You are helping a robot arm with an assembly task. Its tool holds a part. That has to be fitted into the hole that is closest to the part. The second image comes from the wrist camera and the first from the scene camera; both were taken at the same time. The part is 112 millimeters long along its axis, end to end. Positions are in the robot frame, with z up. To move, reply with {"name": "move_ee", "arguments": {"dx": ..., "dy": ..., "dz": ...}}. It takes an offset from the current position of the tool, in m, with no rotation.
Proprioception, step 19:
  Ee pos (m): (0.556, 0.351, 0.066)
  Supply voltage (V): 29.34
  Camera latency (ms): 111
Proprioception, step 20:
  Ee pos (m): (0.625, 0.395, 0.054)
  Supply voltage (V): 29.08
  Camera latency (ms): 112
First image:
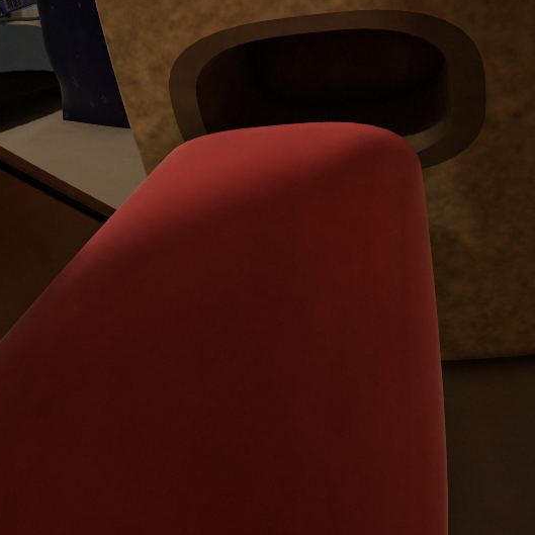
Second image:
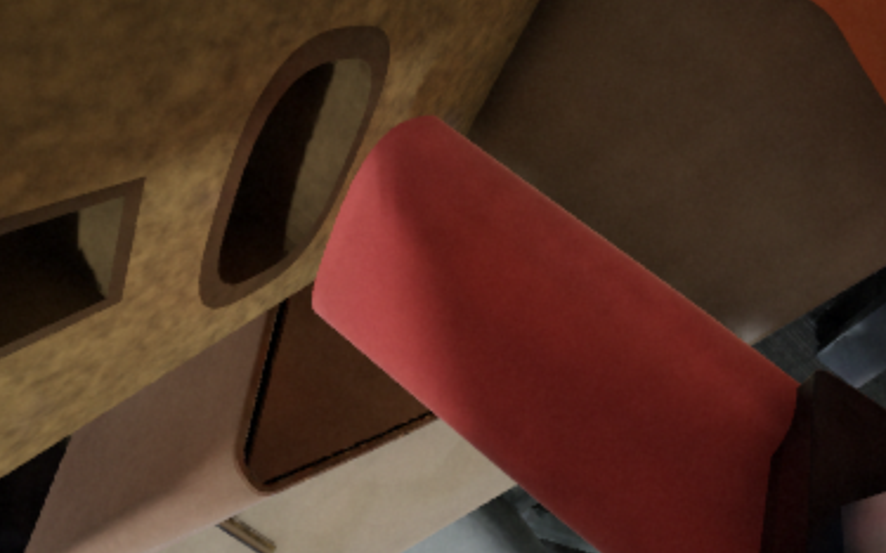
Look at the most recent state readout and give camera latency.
112 ms
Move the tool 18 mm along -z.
{"name": "move_ee", "arguments": {"dx": 0.000, "dy": 0.000, "dz": -0.018}}
